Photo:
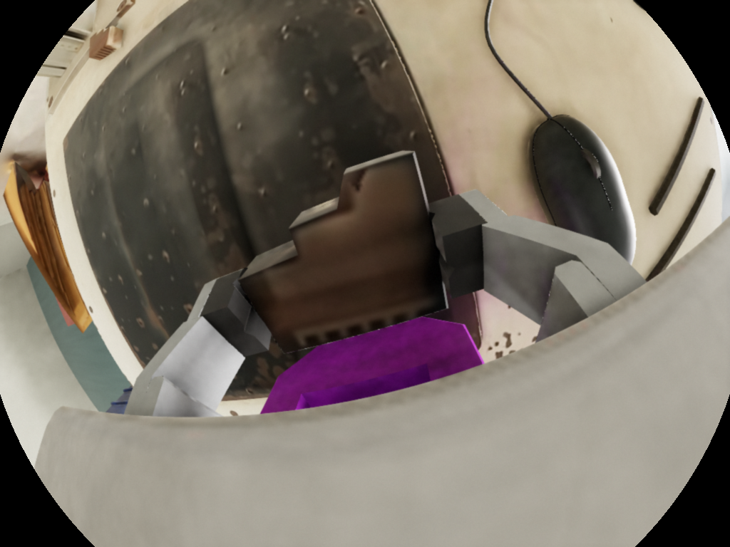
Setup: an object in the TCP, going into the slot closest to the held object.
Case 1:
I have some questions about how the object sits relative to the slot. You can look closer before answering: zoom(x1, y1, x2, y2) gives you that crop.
zoom(270, 100, 650, 480)
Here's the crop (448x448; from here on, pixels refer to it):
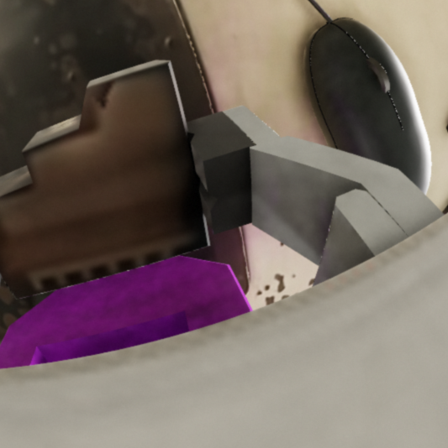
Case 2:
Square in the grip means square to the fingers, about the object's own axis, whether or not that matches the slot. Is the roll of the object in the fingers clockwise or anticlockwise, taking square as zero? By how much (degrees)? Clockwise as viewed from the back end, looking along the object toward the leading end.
0 deg
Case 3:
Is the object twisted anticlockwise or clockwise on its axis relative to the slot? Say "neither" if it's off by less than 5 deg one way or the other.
neither
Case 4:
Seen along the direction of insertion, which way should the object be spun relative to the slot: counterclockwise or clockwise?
It should be spun clockwise.
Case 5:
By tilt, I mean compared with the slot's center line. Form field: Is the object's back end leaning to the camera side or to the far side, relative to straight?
The back end leans 9° to the camera side.
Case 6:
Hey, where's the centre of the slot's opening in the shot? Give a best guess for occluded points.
(103, 351)
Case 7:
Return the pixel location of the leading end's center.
(107, 257)
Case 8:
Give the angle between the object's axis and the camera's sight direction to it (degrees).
56 deg
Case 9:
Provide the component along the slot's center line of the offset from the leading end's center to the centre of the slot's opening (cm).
2.7 cm
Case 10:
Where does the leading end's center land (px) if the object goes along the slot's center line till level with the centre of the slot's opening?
(142, 333)
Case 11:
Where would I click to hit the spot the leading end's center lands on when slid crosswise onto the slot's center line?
(62, 278)
